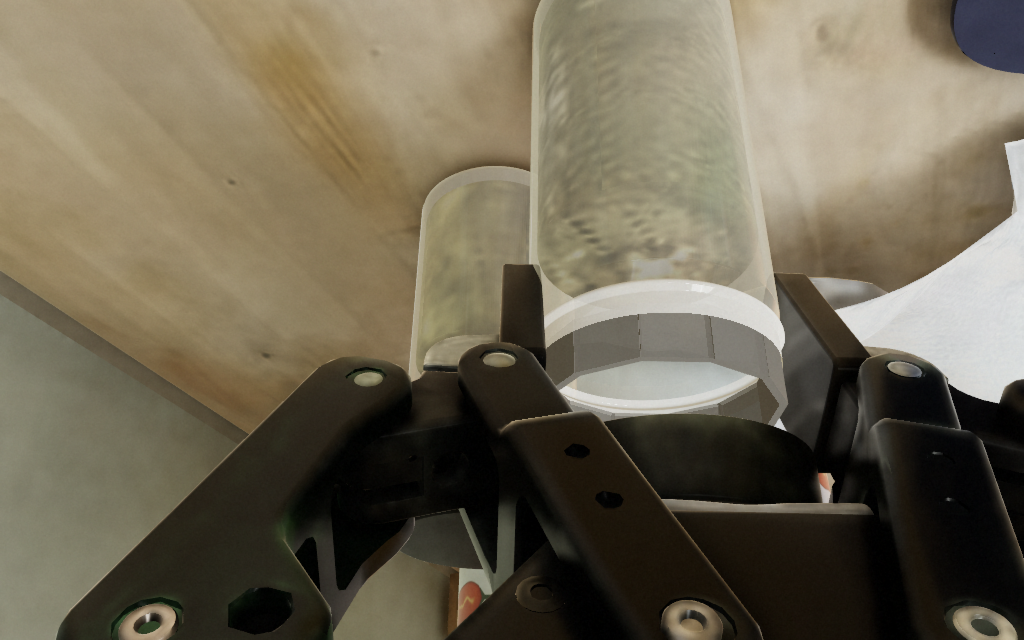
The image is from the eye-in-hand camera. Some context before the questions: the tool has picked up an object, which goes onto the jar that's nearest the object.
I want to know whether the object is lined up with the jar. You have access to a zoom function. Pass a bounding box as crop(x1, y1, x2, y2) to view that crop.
crop(400, 140, 900, 640)
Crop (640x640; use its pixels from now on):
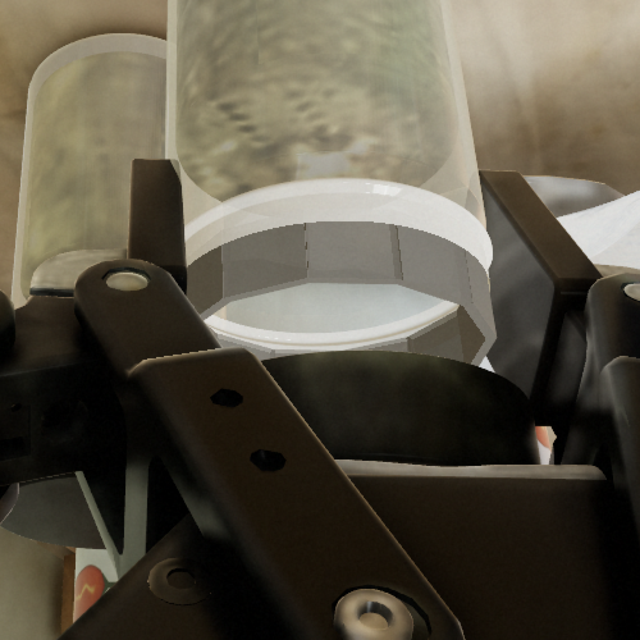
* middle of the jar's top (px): (329, 354)
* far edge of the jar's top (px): (334, 414)
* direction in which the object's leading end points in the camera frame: [0.02, -0.86, 0.51]
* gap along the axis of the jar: 1.00 cm
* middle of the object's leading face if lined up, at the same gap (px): (335, 422)
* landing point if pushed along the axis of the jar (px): (332, 359)
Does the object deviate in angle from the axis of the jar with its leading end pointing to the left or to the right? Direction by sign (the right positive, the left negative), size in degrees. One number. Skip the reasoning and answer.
0.5
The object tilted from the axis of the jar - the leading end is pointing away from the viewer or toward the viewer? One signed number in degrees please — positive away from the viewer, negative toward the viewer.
-0.4
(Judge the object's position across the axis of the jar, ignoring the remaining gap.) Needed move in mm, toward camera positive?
1.8 mm
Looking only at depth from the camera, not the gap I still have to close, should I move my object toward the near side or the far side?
Toward the near side.
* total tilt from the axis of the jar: 0.7 degrees
